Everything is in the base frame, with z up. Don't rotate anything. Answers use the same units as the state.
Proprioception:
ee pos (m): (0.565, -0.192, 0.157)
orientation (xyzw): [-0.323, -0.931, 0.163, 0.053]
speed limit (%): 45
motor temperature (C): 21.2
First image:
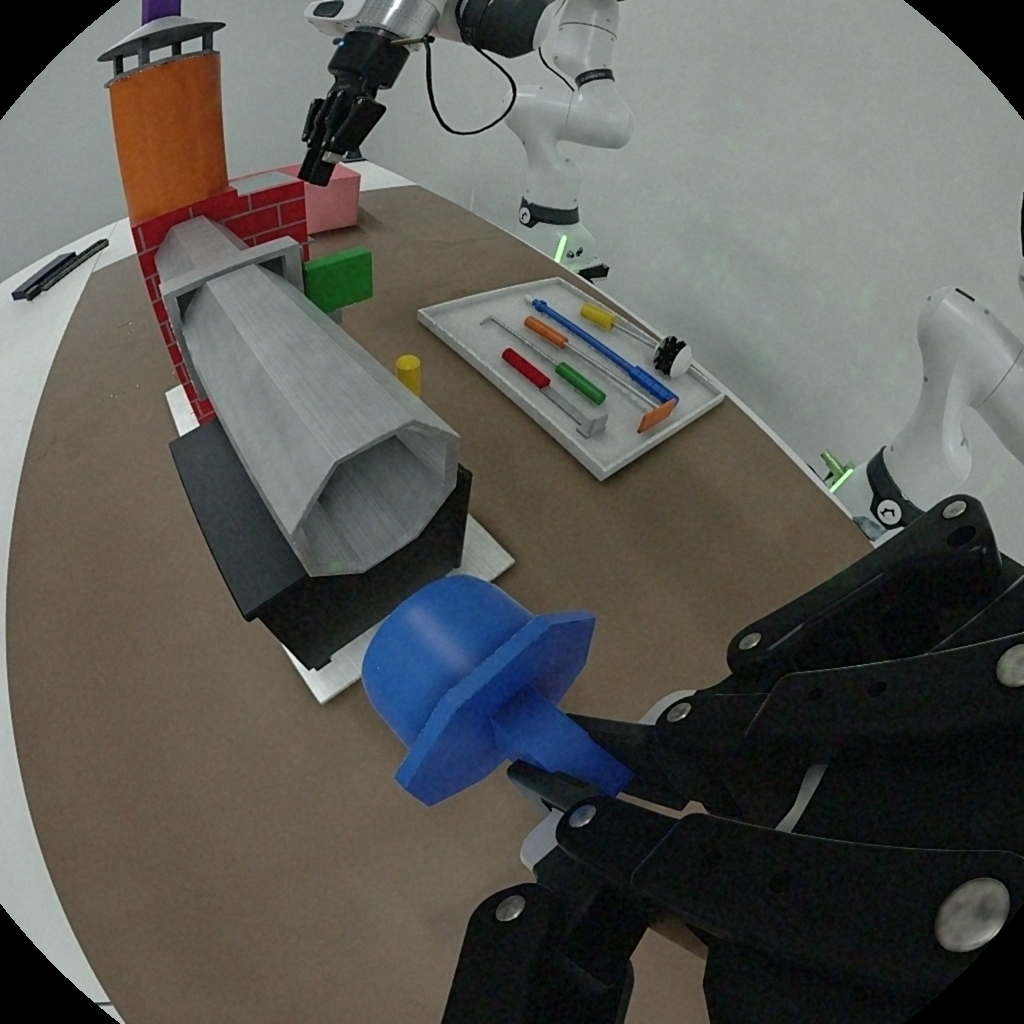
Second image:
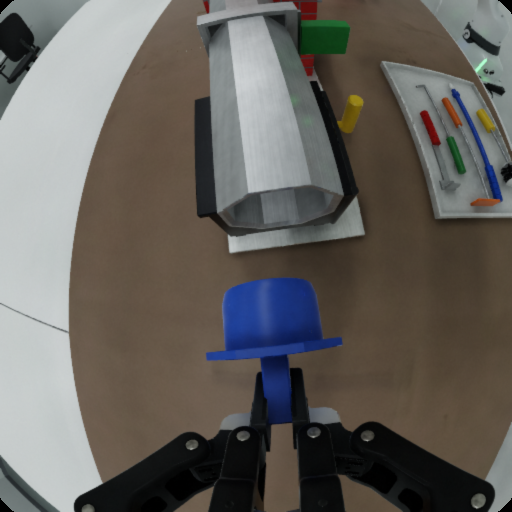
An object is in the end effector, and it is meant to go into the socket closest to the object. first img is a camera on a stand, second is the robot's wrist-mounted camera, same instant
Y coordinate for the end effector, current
-0.192 m
